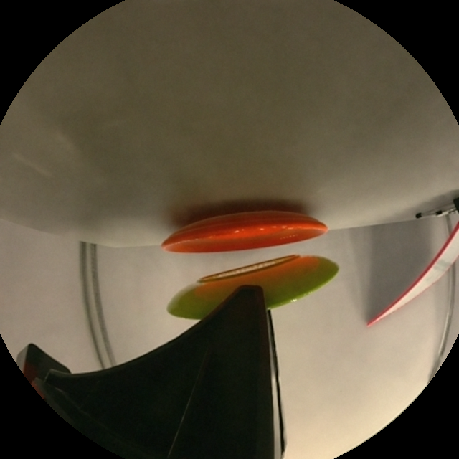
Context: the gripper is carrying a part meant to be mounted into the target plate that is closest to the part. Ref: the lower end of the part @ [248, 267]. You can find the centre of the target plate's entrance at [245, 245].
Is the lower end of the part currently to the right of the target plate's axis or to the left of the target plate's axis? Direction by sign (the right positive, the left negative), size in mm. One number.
+0.4
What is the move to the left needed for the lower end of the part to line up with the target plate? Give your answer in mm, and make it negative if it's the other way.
+0.4
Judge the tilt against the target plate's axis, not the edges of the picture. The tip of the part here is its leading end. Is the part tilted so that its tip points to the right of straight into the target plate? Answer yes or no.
no
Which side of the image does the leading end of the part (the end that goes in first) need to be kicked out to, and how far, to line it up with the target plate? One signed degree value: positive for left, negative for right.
-8.0°
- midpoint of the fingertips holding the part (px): [236, 292]
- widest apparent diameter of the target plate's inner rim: 160 px
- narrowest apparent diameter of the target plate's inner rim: 17 px
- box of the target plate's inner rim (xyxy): [165, 229, 324, 252]
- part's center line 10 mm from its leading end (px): [250, 277]
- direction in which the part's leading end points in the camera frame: [-0.23, -0.96, 0.19]
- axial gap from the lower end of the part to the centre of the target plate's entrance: 20.3 mm
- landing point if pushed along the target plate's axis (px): [245, 244]
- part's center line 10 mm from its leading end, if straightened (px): [249, 278]
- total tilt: 8.1 degrees
